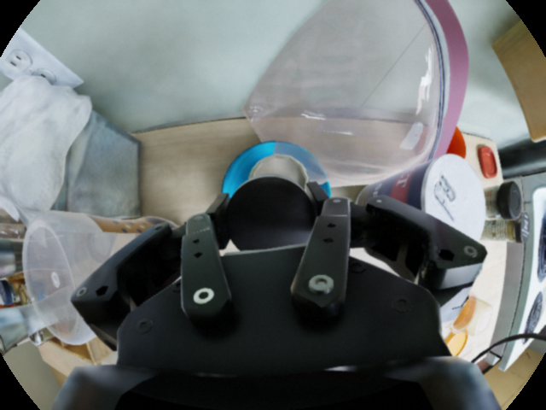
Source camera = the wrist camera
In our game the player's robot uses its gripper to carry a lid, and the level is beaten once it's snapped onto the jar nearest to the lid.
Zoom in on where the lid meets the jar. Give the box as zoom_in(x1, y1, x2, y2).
zoom_in(160, 120, 390, 350)
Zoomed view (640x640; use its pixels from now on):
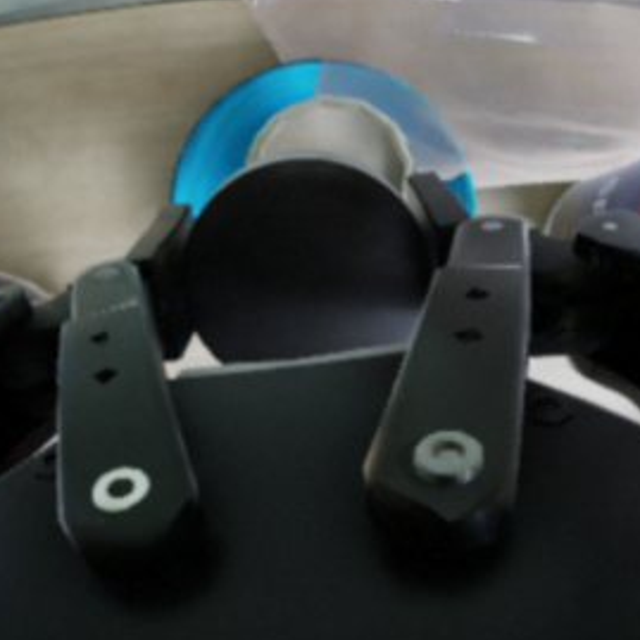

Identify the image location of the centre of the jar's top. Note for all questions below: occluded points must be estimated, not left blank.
(332, 172)

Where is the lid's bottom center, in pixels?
(306, 266)

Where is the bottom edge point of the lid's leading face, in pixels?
(306, 370)

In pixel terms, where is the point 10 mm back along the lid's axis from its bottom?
(305, 281)

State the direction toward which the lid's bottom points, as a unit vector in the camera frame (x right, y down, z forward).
[0.00, -0.26, 0.97]

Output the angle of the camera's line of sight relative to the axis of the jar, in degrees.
11

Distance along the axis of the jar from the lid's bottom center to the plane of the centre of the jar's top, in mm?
Hard to tell from nearly end-on: probably 22 to 39 mm. A side view would help.

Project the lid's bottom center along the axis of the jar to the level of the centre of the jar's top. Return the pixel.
(306, 269)

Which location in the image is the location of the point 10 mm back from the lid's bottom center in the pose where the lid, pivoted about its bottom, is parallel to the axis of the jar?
(306, 264)

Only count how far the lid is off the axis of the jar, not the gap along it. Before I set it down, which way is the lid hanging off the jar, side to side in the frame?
Left

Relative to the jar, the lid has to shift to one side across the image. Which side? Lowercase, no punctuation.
right

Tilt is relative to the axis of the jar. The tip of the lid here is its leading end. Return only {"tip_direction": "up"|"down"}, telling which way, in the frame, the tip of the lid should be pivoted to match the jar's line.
{"tip_direction": "down"}

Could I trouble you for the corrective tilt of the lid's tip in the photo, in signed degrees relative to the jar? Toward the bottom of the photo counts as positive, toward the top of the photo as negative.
+20°

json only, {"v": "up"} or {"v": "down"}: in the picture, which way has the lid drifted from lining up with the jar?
{"v": "down"}

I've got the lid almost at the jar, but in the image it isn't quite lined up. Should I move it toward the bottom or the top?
top

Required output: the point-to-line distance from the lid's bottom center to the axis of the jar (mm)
26.9
